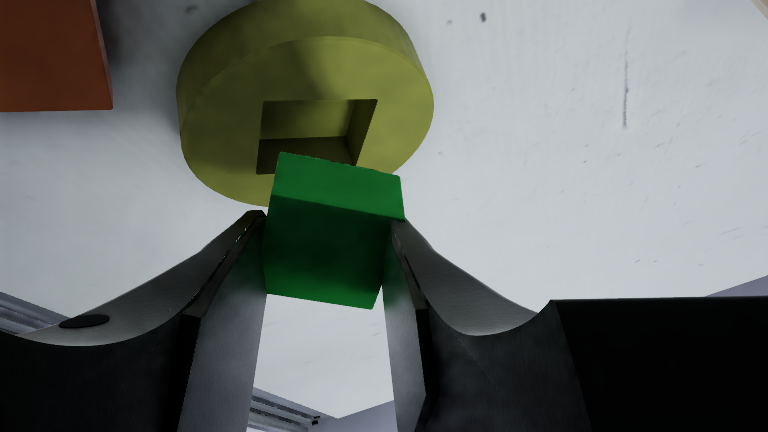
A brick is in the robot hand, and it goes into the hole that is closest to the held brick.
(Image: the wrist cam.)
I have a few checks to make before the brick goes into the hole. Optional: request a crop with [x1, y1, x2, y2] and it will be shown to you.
[150, 100, 410, 360]
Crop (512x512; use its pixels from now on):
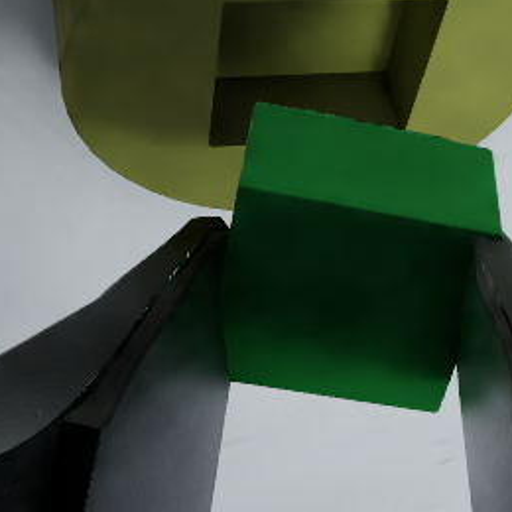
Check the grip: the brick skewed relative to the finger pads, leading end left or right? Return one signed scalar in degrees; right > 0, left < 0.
0
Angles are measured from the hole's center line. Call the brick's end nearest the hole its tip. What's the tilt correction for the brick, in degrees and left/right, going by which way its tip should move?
10° left
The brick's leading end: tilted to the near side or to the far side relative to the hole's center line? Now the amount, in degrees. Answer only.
23° to the far side
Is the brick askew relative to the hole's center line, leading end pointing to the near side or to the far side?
Far side
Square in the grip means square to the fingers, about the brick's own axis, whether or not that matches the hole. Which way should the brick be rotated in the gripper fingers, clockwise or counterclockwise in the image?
Counterclockwise
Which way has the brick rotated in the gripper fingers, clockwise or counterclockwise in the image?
Clockwise
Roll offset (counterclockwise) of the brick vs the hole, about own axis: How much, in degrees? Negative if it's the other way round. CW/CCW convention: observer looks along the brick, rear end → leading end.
-4
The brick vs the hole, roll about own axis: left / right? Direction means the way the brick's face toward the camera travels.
Right
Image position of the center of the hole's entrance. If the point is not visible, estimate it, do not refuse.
[323, 76]
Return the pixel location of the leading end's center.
[353, 198]
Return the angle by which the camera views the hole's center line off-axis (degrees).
51
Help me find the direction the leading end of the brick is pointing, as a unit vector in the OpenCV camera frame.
[-0.04, -0.61, 0.79]
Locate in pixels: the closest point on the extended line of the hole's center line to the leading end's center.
[354, 198]
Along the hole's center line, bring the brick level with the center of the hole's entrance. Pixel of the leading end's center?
[322, 76]
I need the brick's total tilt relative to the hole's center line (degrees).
25
